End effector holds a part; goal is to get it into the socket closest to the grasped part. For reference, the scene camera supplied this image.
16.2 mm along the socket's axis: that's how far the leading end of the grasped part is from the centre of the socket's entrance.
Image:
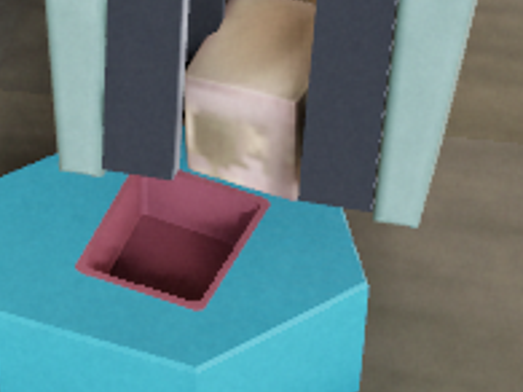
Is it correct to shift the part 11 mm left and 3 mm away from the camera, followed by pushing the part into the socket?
Yes. It's already straight, so go ahead.

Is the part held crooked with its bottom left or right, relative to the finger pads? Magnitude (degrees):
0°

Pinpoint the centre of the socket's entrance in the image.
(169, 230)

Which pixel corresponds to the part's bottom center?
(265, 134)

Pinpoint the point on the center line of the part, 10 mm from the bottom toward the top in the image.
(269, 59)

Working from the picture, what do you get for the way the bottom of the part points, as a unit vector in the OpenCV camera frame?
[0.01, 0.76, 0.65]

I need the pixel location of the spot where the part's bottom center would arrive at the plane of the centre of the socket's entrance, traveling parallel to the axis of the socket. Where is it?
(260, 249)

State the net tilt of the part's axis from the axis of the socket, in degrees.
2°
